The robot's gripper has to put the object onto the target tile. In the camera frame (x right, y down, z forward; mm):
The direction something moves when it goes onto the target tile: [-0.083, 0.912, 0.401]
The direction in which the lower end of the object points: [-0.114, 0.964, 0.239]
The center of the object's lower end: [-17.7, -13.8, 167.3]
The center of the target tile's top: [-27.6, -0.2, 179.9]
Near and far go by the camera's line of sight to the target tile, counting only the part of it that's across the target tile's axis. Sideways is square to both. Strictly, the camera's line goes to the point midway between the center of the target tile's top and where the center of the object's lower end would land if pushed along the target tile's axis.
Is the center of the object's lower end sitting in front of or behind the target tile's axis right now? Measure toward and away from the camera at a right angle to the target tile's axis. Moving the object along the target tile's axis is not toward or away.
In front
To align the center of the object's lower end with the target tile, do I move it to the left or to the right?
Left
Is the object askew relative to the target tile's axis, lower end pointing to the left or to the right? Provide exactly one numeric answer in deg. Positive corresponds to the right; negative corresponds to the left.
-3
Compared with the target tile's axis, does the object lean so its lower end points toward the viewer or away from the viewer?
Toward
